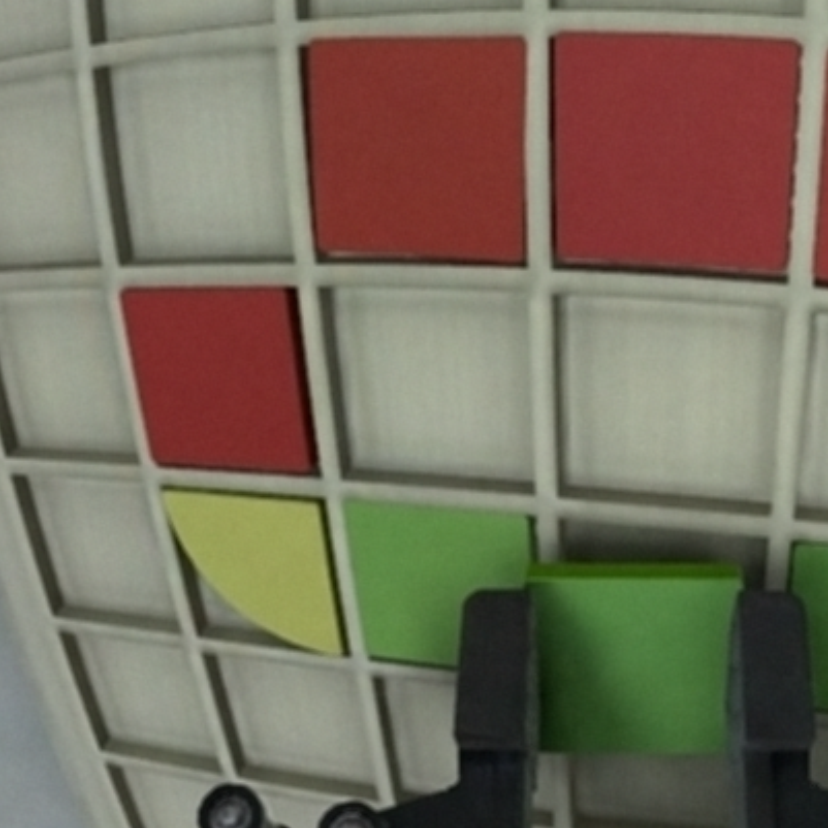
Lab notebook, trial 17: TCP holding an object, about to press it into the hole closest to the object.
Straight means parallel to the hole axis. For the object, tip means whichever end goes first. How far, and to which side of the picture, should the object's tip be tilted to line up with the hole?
9° to the right
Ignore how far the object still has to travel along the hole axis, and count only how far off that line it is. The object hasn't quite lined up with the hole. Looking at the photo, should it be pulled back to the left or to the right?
It should be pulled back to the right.
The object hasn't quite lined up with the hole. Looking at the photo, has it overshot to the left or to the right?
It has overshot to the left.
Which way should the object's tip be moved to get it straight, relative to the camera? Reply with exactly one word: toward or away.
toward
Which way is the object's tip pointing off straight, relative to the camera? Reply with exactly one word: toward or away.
away
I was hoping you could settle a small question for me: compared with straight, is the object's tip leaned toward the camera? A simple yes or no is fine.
No
